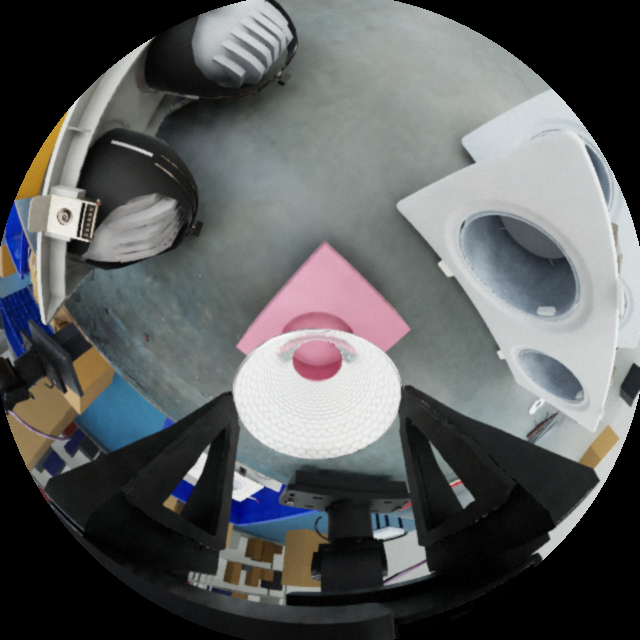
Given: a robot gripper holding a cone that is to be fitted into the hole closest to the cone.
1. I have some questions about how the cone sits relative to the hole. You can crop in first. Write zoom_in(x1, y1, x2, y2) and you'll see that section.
zoom_in(220, 270, 420, 470)
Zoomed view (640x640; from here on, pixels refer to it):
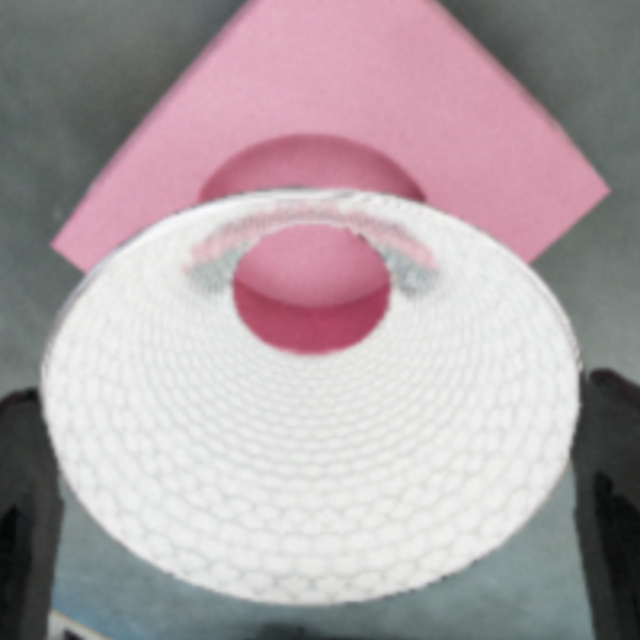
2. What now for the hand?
Swing the cone's tail end 4° away from the camera, pivoting on its leading end. Shift the cone 0.5 mm left and 6.7 mm away from the camera. Then guide it straight in.
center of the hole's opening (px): [311, 251]
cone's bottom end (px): [311, 292]
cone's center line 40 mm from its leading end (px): [312, 444]
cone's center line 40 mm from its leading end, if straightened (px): [302, 457]
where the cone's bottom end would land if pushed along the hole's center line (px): [315, 224]
